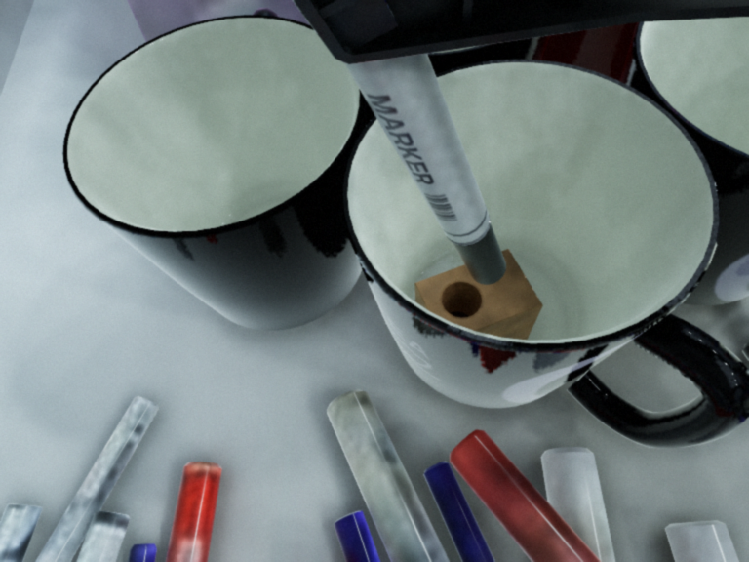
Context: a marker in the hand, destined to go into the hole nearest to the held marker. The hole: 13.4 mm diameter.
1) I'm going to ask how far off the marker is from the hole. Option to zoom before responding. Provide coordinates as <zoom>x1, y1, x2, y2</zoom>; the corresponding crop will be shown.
<zoom>360, 170, 580, 390</zoom>
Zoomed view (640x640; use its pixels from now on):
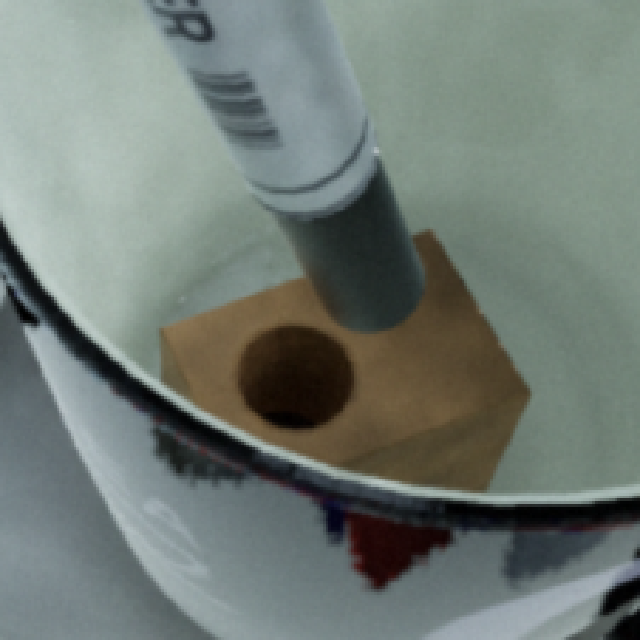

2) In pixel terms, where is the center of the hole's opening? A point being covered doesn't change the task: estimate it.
(295, 376)

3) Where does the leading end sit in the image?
(372, 286)

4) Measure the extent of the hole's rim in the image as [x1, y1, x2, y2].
[237, 325, 353, 429]

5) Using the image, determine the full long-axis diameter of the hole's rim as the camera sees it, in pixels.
117

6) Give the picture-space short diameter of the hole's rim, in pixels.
102

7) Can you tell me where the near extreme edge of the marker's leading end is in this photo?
(366, 336)

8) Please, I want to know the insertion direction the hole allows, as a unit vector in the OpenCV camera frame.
[0.09, 0.48, 0.87]

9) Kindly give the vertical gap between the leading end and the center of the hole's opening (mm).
28.9

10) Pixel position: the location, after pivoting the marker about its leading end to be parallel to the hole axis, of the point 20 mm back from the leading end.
(398, 168)

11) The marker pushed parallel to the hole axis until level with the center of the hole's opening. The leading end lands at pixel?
(344, 413)

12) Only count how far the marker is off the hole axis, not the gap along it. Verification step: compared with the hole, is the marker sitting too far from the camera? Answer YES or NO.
NO

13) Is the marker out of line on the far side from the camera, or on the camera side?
On the camera side, 3.5 mm.

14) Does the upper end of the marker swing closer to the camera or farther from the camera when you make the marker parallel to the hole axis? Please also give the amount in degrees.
10° farther

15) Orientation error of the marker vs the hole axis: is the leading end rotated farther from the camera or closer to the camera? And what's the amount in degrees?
10° farther
